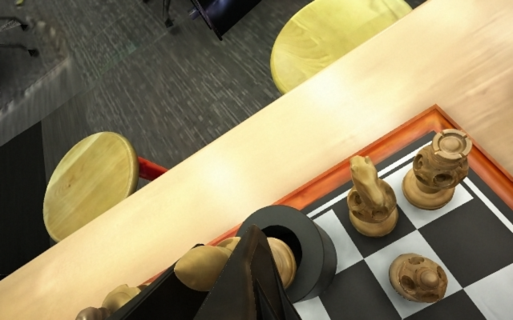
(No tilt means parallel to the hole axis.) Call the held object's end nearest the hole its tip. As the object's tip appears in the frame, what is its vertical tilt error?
Tip tilted up
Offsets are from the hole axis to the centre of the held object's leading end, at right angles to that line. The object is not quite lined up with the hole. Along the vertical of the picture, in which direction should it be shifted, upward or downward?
Upward
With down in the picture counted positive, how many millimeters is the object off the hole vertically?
7 mm
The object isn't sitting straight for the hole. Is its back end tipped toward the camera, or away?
Toward
